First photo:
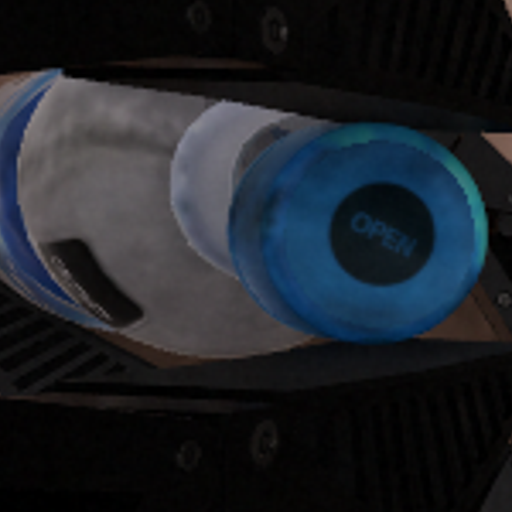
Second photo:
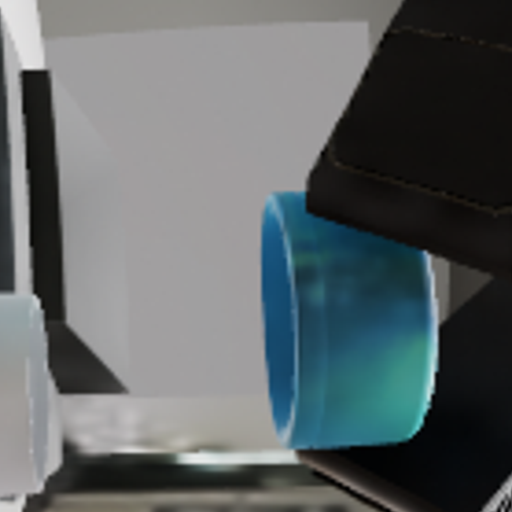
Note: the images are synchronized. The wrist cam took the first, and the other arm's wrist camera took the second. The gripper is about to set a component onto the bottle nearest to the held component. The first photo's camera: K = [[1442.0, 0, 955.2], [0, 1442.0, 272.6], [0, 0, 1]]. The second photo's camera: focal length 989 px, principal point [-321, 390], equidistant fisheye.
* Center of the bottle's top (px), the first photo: [308, 187]
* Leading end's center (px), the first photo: [342, 230]
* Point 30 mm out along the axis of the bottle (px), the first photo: [374, 184]
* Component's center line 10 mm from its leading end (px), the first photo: [366, 232]
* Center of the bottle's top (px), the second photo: [39, 393]
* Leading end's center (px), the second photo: [277, 321]
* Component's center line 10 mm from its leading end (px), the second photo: [353, 317]
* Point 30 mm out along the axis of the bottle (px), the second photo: [275, 389]
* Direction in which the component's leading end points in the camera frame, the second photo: [-0.89, 0.04, 0.45]
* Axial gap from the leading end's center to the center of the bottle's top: 30.5 mm
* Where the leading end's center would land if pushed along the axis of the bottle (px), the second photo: [38, 328]
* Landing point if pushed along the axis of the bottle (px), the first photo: [278, 228]

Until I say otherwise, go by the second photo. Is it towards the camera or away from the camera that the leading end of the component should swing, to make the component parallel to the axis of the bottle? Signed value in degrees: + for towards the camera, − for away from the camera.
0

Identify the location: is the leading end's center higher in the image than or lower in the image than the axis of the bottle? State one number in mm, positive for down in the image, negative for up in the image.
-8.2

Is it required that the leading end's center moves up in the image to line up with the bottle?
No

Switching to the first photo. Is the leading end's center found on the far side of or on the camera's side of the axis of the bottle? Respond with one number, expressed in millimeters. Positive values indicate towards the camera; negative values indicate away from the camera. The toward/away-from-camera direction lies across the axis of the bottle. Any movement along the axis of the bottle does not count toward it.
4.8
